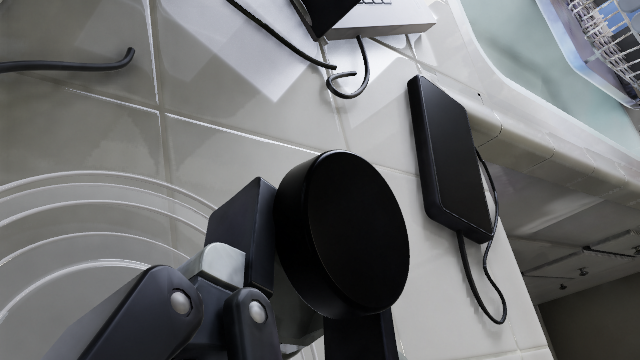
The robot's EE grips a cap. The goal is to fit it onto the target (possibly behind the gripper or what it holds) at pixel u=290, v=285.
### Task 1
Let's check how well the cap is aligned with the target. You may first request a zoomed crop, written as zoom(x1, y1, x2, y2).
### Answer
zoom(140, 60, 440, 360)
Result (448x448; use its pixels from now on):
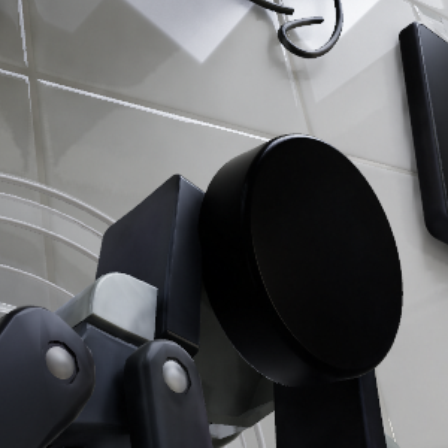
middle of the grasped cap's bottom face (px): [284, 265]
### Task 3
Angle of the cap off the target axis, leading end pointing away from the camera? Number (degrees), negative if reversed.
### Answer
-1
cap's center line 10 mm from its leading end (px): [325, 252]
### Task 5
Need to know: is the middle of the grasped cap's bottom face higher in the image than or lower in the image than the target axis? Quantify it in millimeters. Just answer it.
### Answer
higher, 7.0 mm
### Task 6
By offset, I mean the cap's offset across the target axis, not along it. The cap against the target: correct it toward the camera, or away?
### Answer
away
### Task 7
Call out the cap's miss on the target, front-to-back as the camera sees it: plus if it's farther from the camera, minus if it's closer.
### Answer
-7.3 mm
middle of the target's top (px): [224, 336]
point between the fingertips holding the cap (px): [239, 264]
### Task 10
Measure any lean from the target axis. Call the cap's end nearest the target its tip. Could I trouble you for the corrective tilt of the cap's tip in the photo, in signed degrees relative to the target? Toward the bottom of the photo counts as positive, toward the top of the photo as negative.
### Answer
+8°
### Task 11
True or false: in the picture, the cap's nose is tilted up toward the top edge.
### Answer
True
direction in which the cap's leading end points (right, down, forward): [-0.73, 0.31, 0.61]
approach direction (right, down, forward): [-0.66, 0.44, 0.61]
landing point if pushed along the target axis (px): [188, 319]
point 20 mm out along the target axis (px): [286, 305]
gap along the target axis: 30.7 mm
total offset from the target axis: 10.1 mm
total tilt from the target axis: 8°
